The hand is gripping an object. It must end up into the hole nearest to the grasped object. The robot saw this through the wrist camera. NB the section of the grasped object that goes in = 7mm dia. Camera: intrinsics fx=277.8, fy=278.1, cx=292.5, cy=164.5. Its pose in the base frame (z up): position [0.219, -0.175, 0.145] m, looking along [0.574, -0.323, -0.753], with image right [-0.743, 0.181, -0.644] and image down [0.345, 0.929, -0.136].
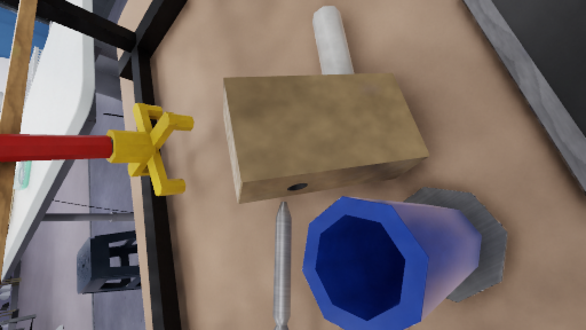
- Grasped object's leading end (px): (283, 202)
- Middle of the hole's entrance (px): (297, 187)
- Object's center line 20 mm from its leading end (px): (283, 249)
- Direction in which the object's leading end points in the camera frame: [0.01, -0.95, 0.32]
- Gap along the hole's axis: 3.1 mm
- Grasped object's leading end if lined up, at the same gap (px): (299, 194)
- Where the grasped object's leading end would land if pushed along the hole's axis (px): (282, 195)
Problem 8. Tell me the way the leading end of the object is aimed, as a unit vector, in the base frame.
[-0.15, -0.98, -0.12]
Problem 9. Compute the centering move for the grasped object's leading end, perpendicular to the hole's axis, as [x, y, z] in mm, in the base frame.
[-10.2, -0.6, 1.2]
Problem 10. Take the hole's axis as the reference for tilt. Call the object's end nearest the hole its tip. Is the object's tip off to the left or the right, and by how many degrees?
The right, 14°
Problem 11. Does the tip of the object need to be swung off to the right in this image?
No.
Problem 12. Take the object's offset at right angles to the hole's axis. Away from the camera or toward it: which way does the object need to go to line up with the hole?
toward
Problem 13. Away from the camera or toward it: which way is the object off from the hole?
away
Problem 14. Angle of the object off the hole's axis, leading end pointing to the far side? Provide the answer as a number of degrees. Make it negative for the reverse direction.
-2
